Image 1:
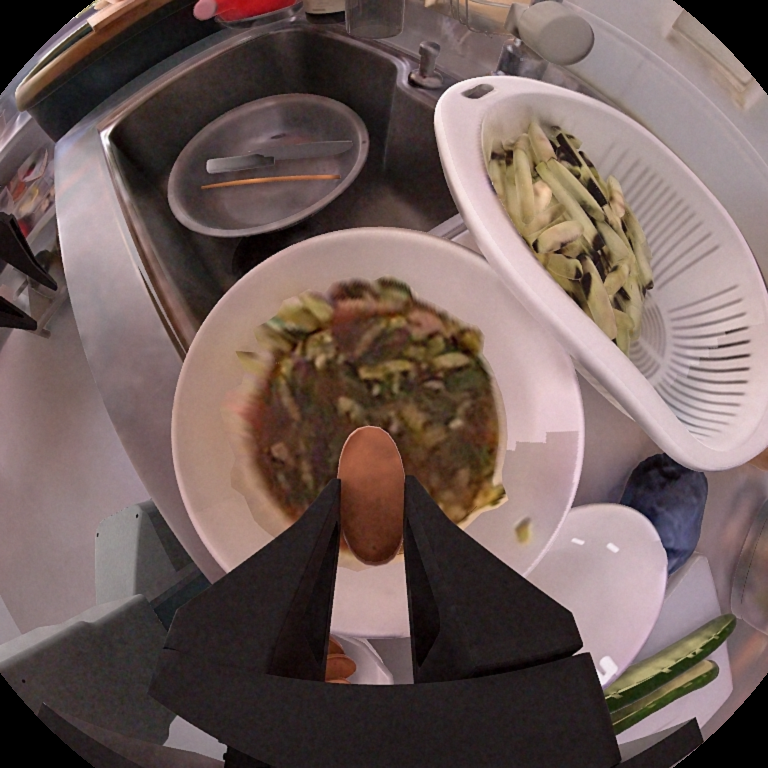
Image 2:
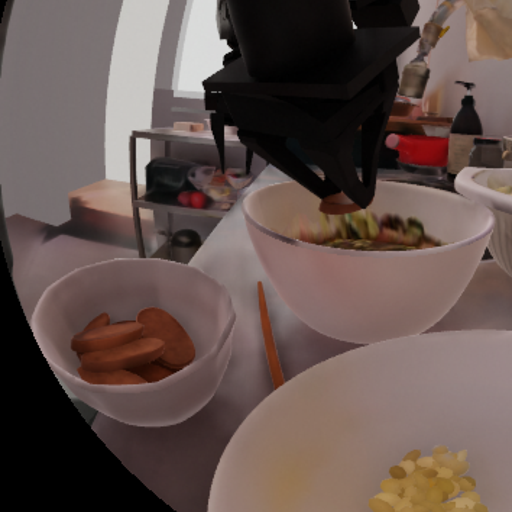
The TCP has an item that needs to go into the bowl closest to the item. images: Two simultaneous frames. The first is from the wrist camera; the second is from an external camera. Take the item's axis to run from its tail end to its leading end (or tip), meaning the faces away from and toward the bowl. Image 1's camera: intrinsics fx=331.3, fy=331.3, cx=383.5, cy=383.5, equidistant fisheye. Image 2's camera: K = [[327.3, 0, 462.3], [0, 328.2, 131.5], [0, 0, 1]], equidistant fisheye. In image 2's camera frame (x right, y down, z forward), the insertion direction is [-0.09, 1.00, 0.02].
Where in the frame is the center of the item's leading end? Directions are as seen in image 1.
[372, 501]

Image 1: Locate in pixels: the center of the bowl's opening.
[378, 433]

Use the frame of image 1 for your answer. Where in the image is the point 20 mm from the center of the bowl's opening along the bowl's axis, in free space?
[378, 433]

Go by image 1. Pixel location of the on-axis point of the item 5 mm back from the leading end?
[372, 503]

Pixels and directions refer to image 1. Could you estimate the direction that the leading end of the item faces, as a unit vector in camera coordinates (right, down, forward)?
[-0.02, 0.16, 0.99]

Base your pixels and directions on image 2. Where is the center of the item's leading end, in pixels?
[347, 205]

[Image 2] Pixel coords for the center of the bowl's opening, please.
[368, 203]

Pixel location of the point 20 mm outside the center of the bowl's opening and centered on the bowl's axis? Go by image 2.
[369, 176]

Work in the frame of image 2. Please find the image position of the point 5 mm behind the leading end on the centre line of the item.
[347, 198]

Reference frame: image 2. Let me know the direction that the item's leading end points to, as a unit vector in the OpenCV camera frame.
[-0.09, 1.00, 0.00]

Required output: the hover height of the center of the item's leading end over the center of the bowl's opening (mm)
3.1

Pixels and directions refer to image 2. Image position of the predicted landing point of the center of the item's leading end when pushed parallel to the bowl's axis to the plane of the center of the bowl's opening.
[347, 210]

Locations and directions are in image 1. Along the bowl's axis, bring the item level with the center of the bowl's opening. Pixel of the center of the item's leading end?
[372, 499]

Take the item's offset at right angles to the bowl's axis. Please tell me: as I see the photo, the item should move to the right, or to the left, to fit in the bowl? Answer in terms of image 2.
To the right

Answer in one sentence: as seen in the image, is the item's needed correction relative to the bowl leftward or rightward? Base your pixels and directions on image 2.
Its needed correction is rightward.

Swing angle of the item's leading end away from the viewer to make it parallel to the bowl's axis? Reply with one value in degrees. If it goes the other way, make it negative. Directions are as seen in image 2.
+0.6

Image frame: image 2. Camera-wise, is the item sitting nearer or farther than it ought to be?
nearer
